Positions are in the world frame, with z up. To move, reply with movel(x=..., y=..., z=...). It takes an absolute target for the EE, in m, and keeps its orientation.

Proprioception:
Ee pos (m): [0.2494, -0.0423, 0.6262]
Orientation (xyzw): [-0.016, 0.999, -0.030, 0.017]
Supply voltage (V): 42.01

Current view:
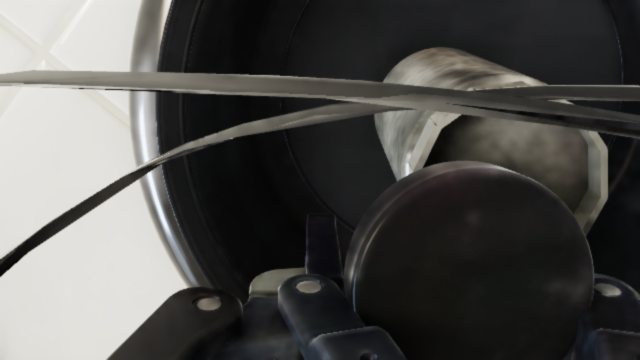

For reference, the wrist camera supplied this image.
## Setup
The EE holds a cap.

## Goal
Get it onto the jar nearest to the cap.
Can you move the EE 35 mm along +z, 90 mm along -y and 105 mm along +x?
movel(x=0.3544, y=-0.1323, z=0.6612)

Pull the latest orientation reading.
[-0.016, 0.999, -0.030, 0.017]
